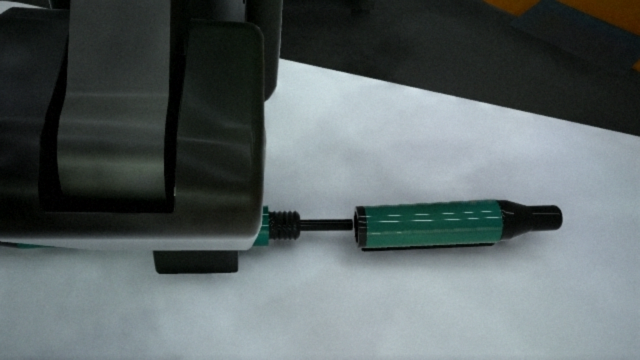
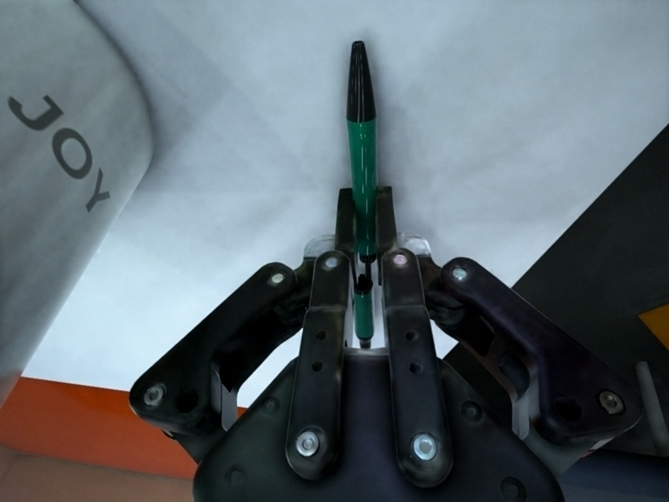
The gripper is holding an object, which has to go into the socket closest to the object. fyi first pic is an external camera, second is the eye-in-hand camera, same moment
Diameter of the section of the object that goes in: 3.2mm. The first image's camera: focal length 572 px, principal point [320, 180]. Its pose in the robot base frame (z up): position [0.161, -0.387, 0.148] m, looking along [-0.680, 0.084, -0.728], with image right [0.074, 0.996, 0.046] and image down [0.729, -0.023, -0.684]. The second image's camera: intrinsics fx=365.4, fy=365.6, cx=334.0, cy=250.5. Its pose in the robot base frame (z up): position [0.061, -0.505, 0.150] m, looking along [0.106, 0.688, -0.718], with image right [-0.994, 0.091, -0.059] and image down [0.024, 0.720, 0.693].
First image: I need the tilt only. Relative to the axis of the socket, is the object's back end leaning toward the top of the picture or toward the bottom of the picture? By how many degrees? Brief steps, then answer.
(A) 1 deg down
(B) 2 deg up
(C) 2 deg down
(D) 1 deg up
Leading end at [352, 224]
20 mm back along its center line: [279, 225]
If it were straight, that would be at [279, 228]
The difference has a component of 2.9 px toward the top of the picture
At about 3.67 px/mm, that's 2.9 / 3.67 = 0.8 mm
Its back end leans asin(0.8 / 20) = 2° that way, so its leading end points toward the bottom of the picture
Final answer: B

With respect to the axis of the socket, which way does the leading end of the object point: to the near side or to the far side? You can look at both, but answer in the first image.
Far side

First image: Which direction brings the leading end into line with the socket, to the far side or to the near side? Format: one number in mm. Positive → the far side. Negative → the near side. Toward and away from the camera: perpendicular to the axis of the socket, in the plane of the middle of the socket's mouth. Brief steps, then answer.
The first image: leading end at [352, 224], socket at [356, 227]
The second image: leading end at [368, 278], socket at [362, 284]
Let g be the gap along the axis, d the offset away from the first image's camera, and s the offset downward in the first image
s ≈ -0.7 mm
In the first image it looks 1.2 mm out along the axis: 0.99 g + 0.12 d = 1.2
In the second image it looks 3.6 mm across the axis (right is positive): 0.65 d - 0.76 s = 3.6
Solving: g = 0.6 mm, d = 4.7 mm
Final answer: -4.7
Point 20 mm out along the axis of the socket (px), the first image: [281, 231]
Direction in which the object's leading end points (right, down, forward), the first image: [0.99, 0.00, 0.11]
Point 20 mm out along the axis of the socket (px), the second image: [360, 254]
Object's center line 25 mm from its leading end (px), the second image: [367, 243]
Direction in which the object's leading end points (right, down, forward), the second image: [0.10, 0.70, 0.71]
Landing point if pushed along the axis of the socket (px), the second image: [368, 279]
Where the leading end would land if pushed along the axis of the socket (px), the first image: [354, 224]

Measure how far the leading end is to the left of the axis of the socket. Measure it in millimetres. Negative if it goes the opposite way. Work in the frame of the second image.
-3.5

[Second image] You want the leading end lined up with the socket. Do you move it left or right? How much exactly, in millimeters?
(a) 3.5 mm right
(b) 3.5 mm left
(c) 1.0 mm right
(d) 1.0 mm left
b
